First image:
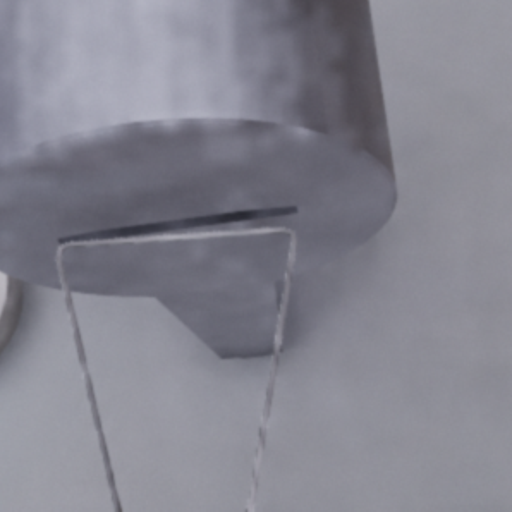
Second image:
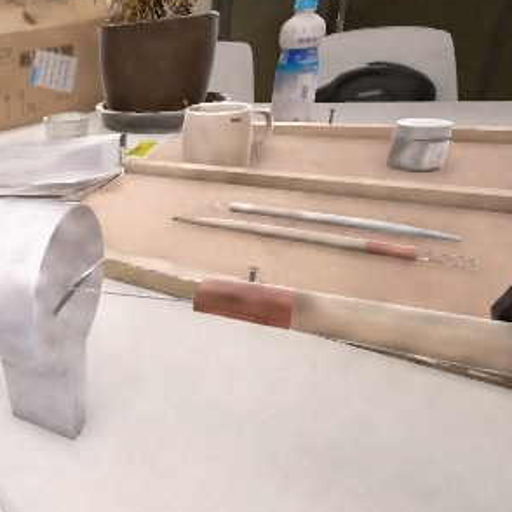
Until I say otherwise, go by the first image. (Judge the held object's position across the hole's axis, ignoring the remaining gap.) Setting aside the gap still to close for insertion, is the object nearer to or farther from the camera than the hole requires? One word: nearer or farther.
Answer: nearer

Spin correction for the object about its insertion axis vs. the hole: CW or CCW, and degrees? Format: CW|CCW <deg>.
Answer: CCW 8

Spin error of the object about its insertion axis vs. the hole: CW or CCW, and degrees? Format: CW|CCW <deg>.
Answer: CW 8

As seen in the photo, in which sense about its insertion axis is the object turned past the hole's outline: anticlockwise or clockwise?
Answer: clockwise
